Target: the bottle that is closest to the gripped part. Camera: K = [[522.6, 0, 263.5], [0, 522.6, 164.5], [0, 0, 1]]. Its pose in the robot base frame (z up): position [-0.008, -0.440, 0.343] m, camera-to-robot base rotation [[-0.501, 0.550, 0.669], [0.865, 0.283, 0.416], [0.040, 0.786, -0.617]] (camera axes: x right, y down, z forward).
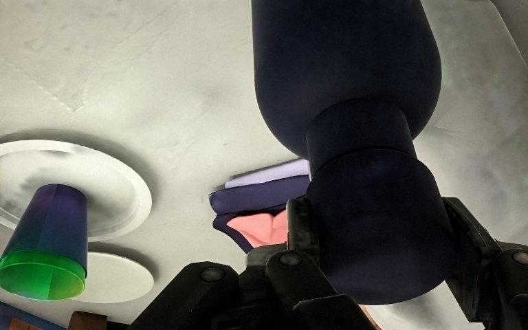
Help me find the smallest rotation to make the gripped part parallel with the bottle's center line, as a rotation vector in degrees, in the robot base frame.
[-7, 7, 0]
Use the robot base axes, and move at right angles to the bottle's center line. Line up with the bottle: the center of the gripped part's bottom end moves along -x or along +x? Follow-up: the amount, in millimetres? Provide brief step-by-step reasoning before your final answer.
Move right ≈ -0.2 mm, along [-0.71, 0.70, 0.00]
Move farther from the camera ≈ 2.3 mm, along [0.70, 0.71, 0.00]
x: -0.2 × -0.71 + 2.3 × 0.7 = 1.8 mm
Answer: +x, 1.8 mm
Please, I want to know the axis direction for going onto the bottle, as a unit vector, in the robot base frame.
[0.00, 0.00, -1.00]
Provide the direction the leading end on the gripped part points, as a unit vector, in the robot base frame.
[0.13, 0.12, -0.98]
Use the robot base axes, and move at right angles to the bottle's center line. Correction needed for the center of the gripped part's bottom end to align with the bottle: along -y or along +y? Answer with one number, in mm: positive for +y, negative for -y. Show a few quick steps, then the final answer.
Move right ≈ -0.2 mm, along [-0.71, 0.70, 0.00]
Move farther from the camera ≈ 2.3 mm, along [0.70, 0.71, 0.00]
y: -0.2 × 0.7 + 2.3 × 0.71 = 1.5 mm
Answer: 1.5
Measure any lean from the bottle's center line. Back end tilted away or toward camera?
toward
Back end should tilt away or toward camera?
away
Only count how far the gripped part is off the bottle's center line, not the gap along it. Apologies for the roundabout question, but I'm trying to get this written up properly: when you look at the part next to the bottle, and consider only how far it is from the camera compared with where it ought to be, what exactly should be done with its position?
Move it farther from the camera
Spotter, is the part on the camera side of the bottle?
Yes
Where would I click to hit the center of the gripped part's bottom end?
(369, 197)
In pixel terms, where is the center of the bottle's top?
(365, 180)
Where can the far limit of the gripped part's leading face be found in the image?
(377, 238)
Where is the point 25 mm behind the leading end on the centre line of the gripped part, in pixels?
(381, 258)
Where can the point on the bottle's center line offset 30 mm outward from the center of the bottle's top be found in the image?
(381, 259)
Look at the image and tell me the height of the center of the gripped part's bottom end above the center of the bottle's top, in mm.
8.4 mm
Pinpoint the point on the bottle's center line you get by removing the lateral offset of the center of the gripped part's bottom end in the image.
(369, 201)
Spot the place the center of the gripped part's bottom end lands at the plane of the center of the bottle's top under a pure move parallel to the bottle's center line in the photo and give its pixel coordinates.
(365, 176)
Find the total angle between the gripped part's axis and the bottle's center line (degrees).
10°
